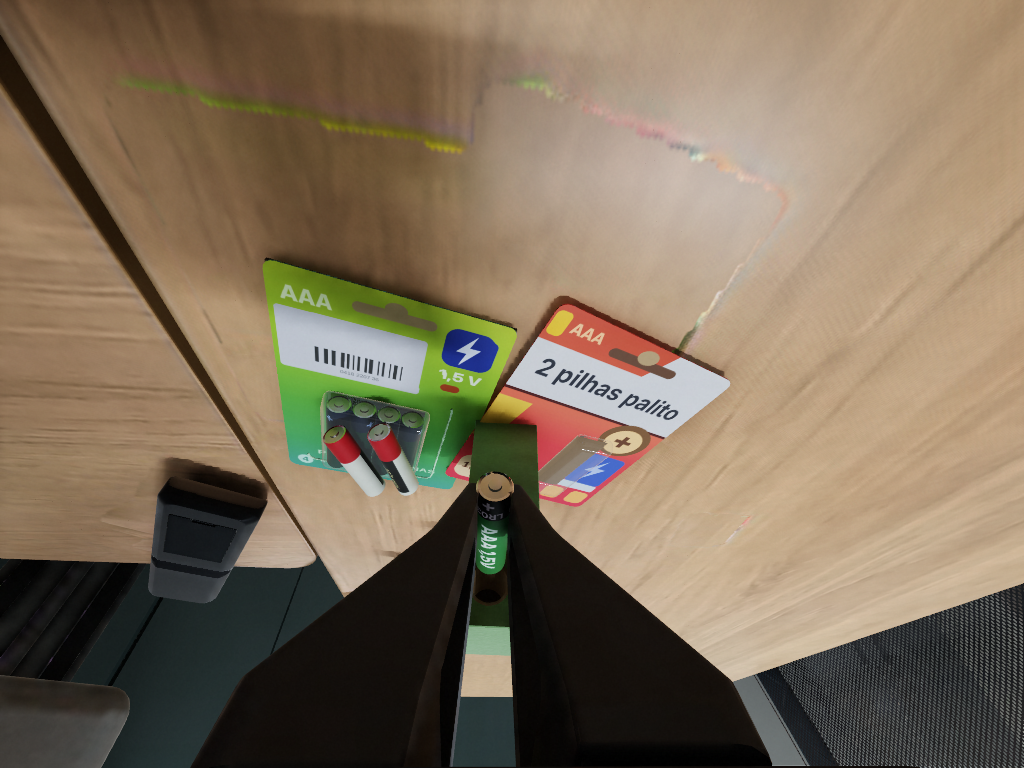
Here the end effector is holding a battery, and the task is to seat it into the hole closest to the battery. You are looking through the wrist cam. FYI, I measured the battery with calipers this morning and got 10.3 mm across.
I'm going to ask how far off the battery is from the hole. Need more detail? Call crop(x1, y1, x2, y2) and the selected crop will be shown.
crop(400, 470, 570, 640)
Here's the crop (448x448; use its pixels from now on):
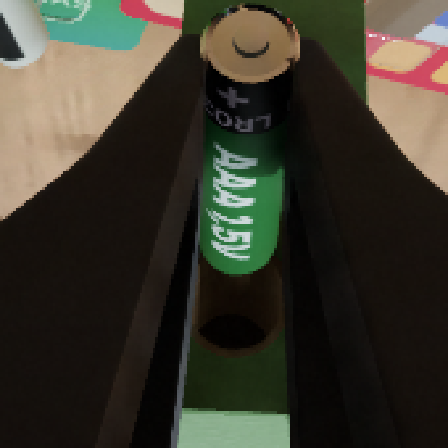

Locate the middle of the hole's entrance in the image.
(235, 295)

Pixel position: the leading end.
(238, 236)

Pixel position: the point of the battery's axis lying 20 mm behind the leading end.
(243, 158)

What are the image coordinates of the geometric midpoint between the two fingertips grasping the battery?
(247, 80)

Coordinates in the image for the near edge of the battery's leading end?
(234, 277)

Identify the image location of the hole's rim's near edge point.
(231, 349)

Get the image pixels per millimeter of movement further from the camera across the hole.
8.4

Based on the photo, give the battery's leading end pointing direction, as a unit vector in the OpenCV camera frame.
[-0.07, 0.76, 0.65]

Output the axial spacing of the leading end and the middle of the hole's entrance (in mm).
2

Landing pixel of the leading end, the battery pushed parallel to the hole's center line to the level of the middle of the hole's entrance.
(237, 244)

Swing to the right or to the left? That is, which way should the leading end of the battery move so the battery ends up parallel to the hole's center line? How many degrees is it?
1 degree left

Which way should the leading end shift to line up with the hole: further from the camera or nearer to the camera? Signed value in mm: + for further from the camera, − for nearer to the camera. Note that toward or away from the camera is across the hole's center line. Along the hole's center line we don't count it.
-6

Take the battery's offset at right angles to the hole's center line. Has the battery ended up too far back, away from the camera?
Yes

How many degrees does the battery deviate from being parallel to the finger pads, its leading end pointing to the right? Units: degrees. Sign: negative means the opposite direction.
0

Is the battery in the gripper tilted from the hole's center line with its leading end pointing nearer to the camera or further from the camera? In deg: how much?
4 degrees nearer

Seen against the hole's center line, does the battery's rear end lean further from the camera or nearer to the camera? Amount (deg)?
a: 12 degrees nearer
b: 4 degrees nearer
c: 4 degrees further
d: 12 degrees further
c
